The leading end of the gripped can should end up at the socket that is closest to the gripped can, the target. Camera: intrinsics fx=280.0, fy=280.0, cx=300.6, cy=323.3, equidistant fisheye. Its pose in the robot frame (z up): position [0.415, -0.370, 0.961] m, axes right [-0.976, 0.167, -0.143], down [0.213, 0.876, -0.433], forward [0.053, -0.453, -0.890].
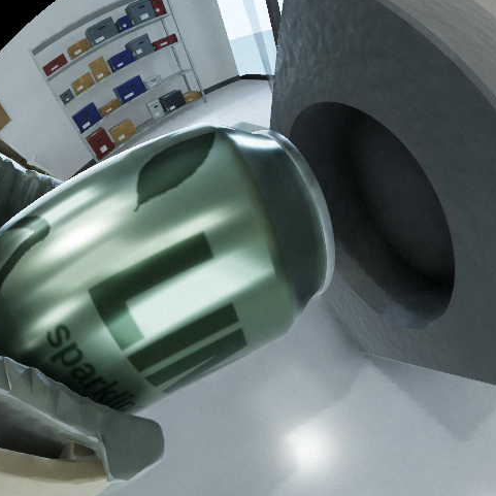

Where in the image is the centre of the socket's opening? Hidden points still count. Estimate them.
(354, 224)
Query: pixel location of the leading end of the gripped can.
(282, 215)
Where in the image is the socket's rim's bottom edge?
(401, 326)
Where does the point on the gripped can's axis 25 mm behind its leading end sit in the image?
(204, 245)
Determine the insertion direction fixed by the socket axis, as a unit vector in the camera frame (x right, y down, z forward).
[0.84, -0.53, 0.12]
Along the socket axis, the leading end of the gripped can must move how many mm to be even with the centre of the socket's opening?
14.6 mm
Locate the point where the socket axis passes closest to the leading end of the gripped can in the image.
(311, 247)
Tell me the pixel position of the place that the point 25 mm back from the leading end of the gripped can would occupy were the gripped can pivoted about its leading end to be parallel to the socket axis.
(209, 256)
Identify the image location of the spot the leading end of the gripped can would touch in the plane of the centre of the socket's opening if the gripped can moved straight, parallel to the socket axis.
(322, 195)
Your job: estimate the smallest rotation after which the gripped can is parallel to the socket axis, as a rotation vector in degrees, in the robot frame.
[-4, 10, 0]
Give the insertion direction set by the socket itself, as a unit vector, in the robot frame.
[-0.92, -0.38, 0.00]
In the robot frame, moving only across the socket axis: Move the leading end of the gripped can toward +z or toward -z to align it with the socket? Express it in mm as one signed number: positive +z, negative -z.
-1.0
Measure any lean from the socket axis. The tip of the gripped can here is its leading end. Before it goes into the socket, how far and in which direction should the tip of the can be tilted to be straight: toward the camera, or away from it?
8° toward the camera
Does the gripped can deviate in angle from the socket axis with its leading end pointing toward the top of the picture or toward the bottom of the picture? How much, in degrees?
Down, 7°
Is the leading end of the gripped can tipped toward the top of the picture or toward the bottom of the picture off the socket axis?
Down
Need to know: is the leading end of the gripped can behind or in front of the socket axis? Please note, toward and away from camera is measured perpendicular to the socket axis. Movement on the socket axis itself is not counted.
Behind
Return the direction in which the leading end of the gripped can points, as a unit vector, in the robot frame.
[-0.91, -0.38, -0.18]
